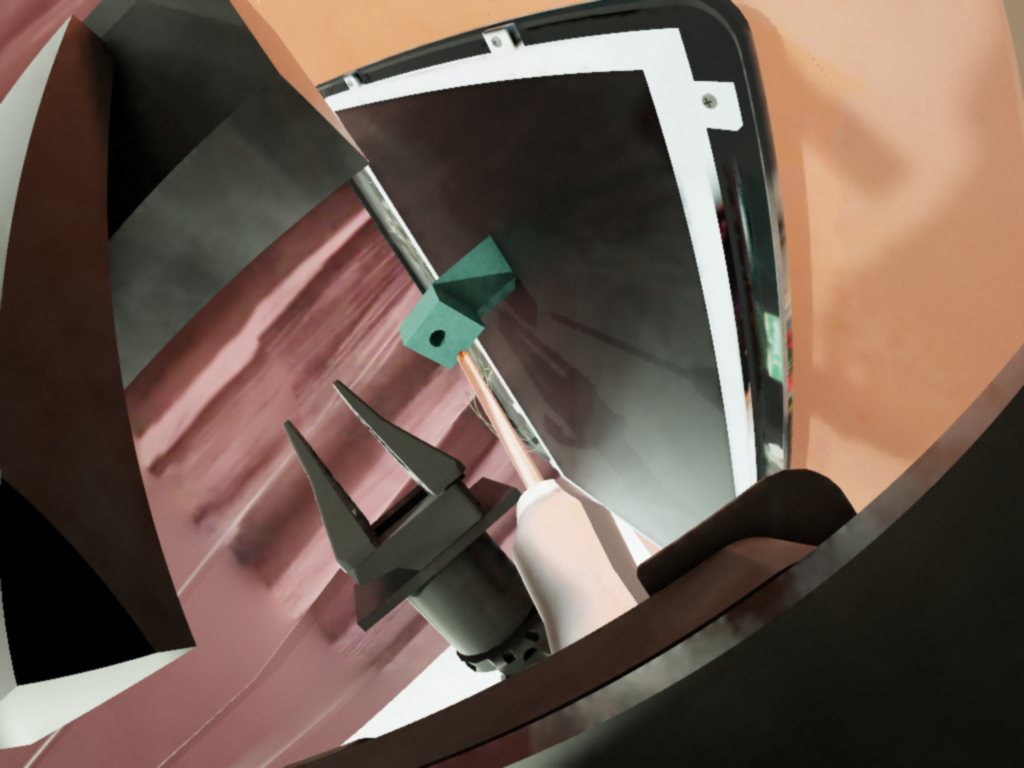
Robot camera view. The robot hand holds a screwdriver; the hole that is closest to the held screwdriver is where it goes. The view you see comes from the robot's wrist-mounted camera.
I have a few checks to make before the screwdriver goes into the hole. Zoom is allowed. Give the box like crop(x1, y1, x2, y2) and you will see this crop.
crop(400, 310, 500, 410)
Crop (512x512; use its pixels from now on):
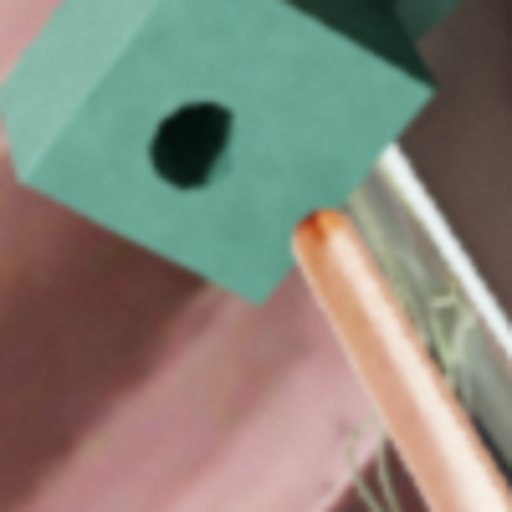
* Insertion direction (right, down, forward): [-0.31, -0.57, 0.76]
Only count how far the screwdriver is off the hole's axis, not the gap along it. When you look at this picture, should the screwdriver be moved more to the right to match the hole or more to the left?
left
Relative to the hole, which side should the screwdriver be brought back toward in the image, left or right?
Left
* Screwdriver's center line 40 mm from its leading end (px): (430, 457)
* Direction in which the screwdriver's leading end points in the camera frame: [-0.29, -0.47, 0.83]
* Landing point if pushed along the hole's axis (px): (270, 120)
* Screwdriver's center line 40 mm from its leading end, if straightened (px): (444, 506)
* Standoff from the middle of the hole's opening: 22 mm
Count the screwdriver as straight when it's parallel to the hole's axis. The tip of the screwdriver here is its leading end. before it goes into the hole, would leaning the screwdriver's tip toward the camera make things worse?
no
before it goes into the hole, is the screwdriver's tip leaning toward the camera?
no
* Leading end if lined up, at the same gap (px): (245, 265)
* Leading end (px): (323, 238)
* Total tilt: 7°
